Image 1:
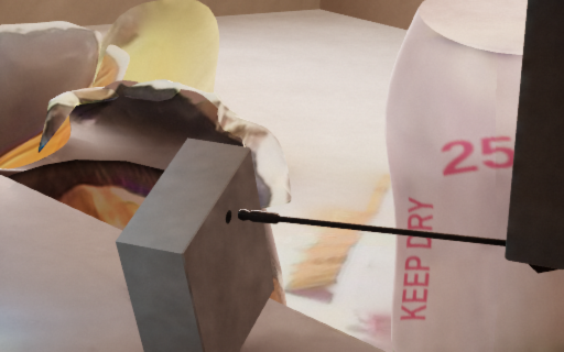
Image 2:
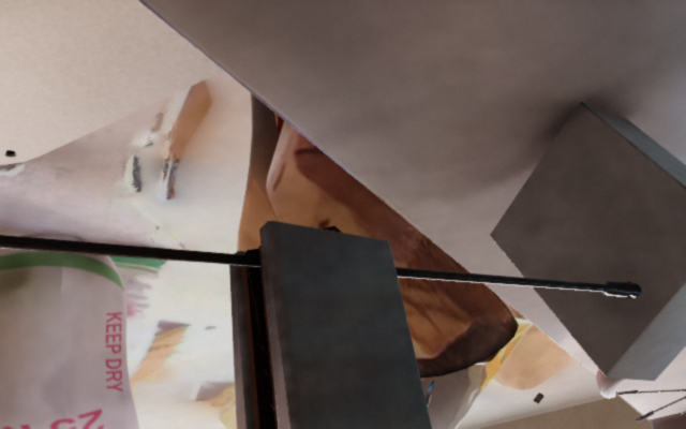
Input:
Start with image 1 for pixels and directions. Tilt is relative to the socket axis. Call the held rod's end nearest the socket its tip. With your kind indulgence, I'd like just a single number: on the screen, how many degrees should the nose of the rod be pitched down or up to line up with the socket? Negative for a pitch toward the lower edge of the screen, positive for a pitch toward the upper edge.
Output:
+3.5°
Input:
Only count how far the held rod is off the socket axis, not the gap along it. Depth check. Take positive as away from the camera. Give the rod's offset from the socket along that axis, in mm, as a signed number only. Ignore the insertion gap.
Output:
-7
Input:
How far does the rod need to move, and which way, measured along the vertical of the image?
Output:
1 mm toward the bottom
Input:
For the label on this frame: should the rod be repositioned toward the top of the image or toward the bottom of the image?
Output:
Bottom
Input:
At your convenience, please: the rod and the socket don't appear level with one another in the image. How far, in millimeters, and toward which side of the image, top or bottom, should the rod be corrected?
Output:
Toward the bottom, 1 mm
